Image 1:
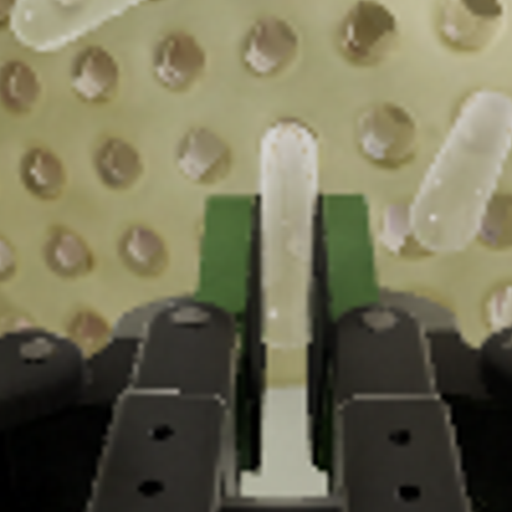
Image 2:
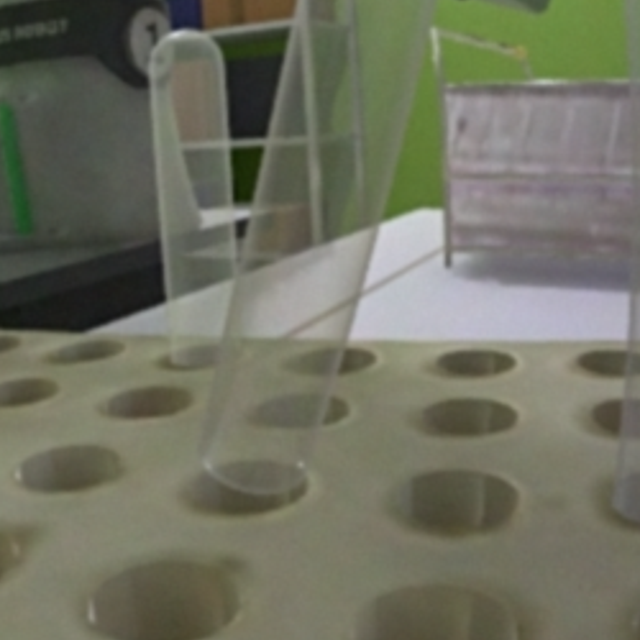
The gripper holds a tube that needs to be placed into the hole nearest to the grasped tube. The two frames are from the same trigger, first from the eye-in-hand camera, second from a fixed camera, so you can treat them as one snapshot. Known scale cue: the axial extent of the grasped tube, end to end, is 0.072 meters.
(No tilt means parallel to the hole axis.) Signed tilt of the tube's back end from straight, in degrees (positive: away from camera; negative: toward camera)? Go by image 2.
-10°

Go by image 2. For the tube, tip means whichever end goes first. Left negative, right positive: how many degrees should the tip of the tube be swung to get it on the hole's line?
15°

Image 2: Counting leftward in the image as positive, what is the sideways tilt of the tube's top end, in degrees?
-15°
